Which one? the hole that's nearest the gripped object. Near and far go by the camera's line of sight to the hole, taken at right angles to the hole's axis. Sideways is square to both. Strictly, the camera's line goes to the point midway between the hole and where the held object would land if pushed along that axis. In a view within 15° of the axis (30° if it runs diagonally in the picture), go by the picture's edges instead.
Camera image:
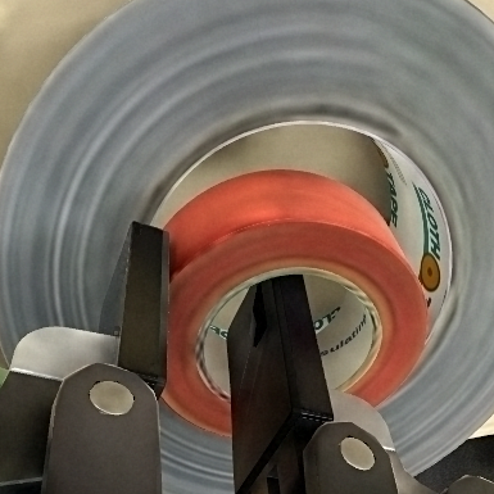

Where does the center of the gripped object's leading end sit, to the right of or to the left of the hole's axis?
left
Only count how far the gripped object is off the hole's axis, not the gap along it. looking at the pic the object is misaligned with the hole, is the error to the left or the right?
to the left
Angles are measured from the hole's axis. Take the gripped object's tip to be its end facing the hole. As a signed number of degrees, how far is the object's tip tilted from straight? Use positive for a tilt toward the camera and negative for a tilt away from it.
+11°
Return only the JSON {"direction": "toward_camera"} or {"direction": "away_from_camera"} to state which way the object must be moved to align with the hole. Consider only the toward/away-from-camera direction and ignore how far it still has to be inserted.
{"direction": "away_from_camera"}
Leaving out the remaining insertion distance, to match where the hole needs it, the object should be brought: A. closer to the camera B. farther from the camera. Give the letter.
B
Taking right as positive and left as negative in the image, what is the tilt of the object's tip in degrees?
6°
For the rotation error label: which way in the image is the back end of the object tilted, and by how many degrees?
Left, 6°
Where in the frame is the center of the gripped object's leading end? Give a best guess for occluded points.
[273, 288]
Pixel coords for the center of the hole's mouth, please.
[298, 287]
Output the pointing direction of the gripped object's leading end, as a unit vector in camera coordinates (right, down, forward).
[-0.12, -0.58, 0.81]
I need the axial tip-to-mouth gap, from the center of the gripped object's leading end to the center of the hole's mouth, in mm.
15
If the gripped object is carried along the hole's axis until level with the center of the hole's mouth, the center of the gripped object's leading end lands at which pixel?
[262, 264]
